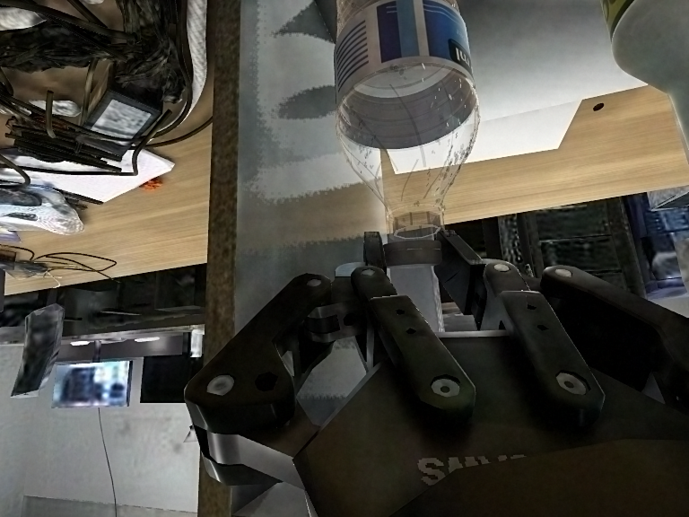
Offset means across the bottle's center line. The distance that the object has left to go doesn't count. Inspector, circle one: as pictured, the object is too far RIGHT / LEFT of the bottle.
Left
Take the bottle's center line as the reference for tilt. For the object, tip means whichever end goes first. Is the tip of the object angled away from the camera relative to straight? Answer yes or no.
no
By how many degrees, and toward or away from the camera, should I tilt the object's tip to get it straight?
8 degrees, away from the camera.
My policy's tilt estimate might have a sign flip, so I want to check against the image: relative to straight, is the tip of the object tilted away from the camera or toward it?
The tip is tilted toward the camera.
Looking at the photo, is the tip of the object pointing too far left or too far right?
It's pointing too far right.
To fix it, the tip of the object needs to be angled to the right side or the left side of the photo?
It needs to be angled to the left side.
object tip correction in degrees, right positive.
-2
